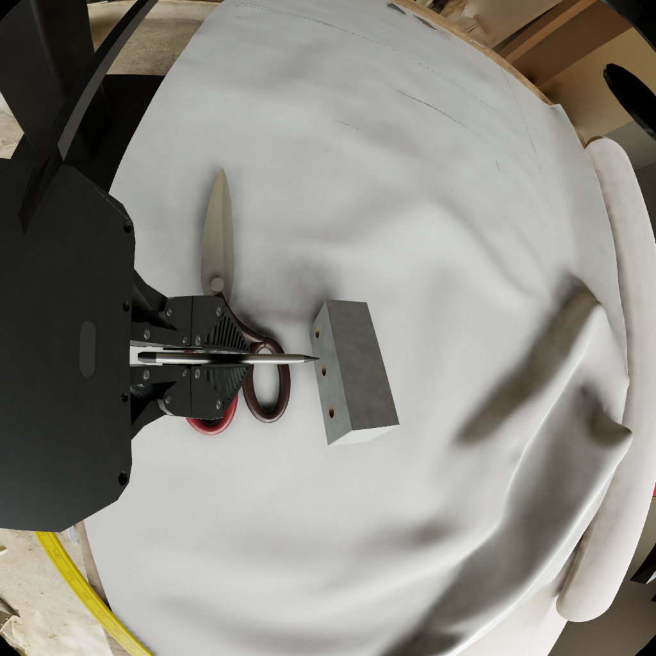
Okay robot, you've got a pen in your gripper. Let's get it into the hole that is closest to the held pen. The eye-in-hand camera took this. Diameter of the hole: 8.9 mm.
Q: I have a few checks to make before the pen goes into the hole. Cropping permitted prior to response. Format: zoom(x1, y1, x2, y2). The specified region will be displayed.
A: zoom(270, 300, 370, 400)
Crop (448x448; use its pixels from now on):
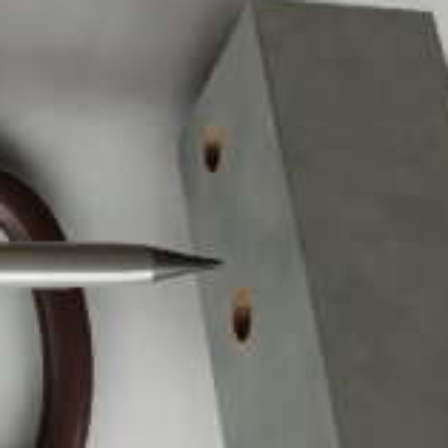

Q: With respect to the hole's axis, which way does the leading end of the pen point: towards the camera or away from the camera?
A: Away

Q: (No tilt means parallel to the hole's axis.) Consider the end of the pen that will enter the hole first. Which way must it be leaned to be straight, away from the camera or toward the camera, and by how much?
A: Toward the camera, 5°

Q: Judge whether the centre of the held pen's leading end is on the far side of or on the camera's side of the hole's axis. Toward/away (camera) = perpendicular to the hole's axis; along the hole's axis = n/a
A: Far side

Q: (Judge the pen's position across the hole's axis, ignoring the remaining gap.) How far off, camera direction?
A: 4.3 mm too far from the camera.

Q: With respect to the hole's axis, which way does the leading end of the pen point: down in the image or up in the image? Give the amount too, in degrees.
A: 1° up

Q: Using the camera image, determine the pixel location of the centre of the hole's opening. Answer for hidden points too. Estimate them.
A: [241, 315]

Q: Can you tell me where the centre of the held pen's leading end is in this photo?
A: [222, 263]

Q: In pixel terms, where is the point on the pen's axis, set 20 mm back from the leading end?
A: [112, 264]

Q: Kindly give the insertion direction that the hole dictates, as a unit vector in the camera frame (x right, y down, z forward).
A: [0.93, 0.03, 0.36]

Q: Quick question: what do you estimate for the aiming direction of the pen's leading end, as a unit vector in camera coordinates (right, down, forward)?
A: [0.90, 0.03, 0.44]

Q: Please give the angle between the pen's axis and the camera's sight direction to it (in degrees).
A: 65

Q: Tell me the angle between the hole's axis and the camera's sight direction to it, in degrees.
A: 69

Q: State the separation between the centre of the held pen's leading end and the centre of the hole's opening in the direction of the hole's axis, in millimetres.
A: 1.8

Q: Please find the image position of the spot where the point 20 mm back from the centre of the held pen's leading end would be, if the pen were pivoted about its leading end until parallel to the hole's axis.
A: [109, 263]

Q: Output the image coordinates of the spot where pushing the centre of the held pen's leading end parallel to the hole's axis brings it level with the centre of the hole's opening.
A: [232, 263]
